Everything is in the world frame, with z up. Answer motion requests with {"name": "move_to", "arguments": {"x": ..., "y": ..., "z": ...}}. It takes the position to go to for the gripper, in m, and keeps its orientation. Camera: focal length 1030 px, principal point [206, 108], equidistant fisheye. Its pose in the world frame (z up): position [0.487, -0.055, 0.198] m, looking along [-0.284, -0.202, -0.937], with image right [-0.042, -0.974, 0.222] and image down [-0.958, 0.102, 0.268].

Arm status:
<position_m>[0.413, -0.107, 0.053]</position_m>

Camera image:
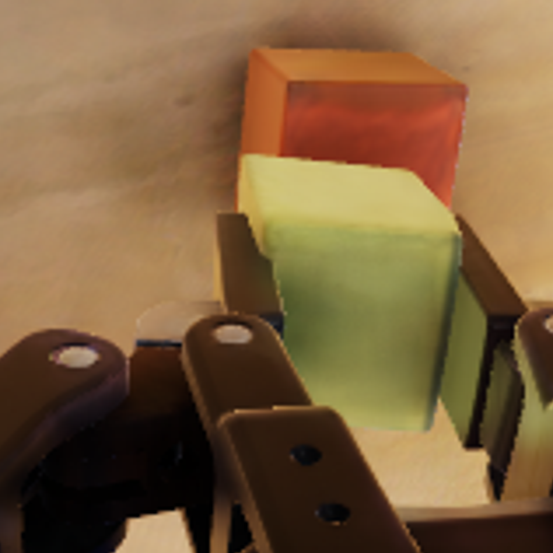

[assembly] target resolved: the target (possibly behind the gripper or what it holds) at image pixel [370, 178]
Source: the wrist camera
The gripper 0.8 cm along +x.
{"name": "move_to", "arguments": {"x": 0.421, "y": -0.107, "z": 0.053}}
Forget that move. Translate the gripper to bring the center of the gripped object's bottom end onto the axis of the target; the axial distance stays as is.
{"name": "move_to", "arguments": {"x": 0.418, "y": -0.122, "z": 0.053}}
